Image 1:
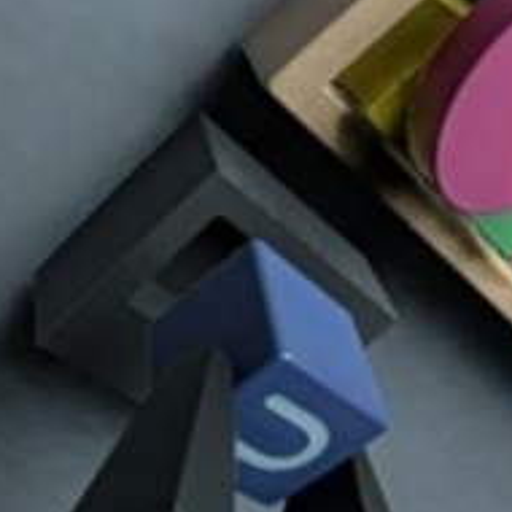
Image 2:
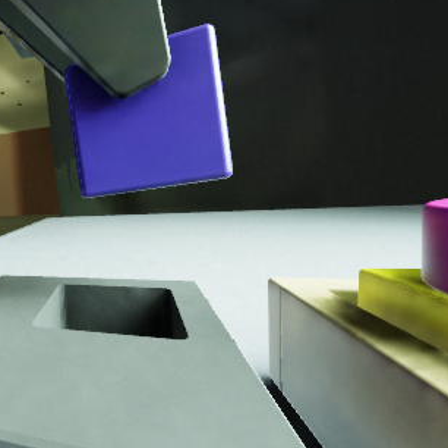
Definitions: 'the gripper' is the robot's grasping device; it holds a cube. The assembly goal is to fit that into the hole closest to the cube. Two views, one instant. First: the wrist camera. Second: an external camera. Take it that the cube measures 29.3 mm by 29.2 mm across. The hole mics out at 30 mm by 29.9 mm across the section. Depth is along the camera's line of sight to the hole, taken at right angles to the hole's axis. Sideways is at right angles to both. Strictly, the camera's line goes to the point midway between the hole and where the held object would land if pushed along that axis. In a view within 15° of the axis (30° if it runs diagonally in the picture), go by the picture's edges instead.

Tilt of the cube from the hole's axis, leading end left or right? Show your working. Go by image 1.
Leading end at [249, 321]
20 mm back along its center line: [266, 399]
If it were straight, that would be at [275, 394]
The difference has a component of 9.9 px left
At about 5.79 px/mm, that's 9.9 / 5.79 = 1.7 mm
Its tail end leans asin(1.7 / 20) = 5° that way, so its leading end points right
So: right

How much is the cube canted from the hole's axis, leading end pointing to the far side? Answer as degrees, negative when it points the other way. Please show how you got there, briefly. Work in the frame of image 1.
If it were straight, the cube would be seen about 42° from end-on
It's seen about 44° from end-on
Its tail end leans 44 - 42 = 2° to the far side, so its leading end points to the near side
So: -2

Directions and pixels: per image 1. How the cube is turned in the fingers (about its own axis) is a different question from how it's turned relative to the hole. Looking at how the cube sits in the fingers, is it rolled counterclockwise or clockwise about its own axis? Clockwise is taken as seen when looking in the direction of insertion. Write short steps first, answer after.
Across its leading end, its midline runs from [195, 362] to [307, 276]
Square in the fingers, that would run from [197, 363] to [305, 275]
So it's rolled about 2° clockwise
So: clockwise

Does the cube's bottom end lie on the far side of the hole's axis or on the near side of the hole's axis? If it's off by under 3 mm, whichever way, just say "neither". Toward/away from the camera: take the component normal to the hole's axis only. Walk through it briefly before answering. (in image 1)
Image 1: leading end at [249, 321], hole at [217, 292]
Image 2: leading end at [148, 189], hole at [108, 305]
Let g be the gap along the axis, d the offset away from image 1's camera, and s the offset to the right in image 1
s ≈ 4.4 mm
In image 1 it looks 6.9 mm out along the axis: 0.63 g + 0.77 d - 0.01 s = 6.9
In image 2 it looks 27.8 mm out along the axis: 0.94 g - 0.29 d - 0.2 s = 27.8
Solving: g = 26.6 mm, d = -12.7 mm
So: near side

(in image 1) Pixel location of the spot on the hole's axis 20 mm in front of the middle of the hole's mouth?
[236, 351]

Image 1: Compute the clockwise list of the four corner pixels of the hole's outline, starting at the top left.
[124, 302], [219, 212], [307, 282], [217, 361]

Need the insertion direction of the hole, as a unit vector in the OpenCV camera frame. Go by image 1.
[-0.38, -0.55, 0.74]

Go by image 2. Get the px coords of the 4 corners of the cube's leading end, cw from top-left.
[79, 199], [94, 196], [203, 180], [236, 176]

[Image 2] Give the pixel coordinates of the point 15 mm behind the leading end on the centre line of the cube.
[140, 128]

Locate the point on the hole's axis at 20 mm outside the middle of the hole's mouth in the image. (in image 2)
[104, 221]

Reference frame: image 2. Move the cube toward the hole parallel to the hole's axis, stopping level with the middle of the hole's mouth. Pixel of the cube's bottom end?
[152, 294]

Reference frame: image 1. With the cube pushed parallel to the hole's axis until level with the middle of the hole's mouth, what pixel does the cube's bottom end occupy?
[222, 242]
